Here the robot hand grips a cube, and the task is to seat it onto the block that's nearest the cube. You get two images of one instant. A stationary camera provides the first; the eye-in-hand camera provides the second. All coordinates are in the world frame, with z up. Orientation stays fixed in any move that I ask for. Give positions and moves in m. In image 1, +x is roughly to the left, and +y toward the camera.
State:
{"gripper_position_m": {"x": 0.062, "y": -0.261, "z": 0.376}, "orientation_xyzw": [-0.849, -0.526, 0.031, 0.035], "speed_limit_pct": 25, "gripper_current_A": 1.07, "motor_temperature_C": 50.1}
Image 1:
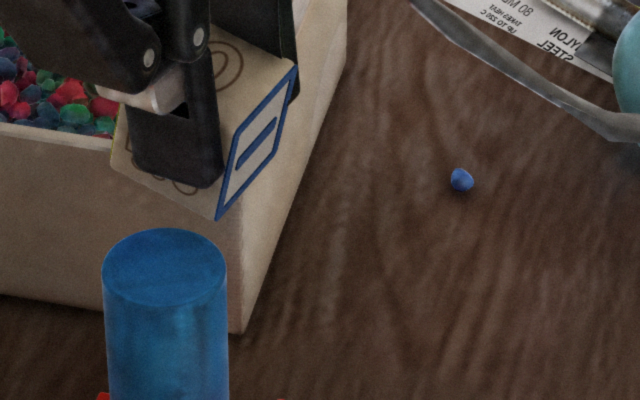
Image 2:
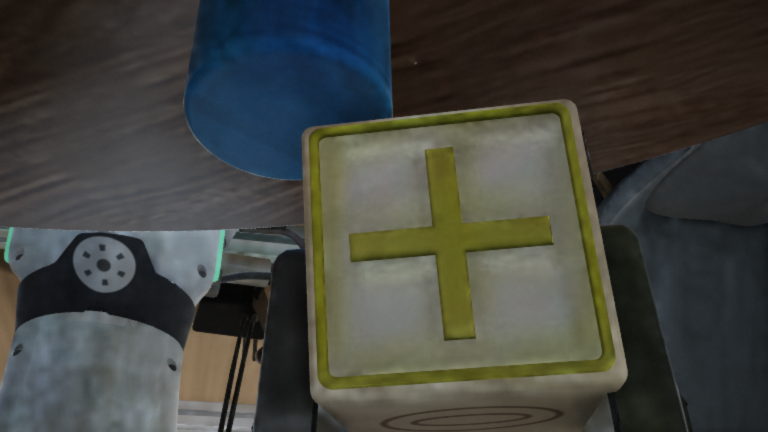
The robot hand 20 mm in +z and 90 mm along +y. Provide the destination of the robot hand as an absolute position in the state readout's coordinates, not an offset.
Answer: {"x": 0.062, "y": -0.171, "z": 0.396}

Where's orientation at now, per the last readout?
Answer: [-0.849, -0.526, 0.031, 0.035]
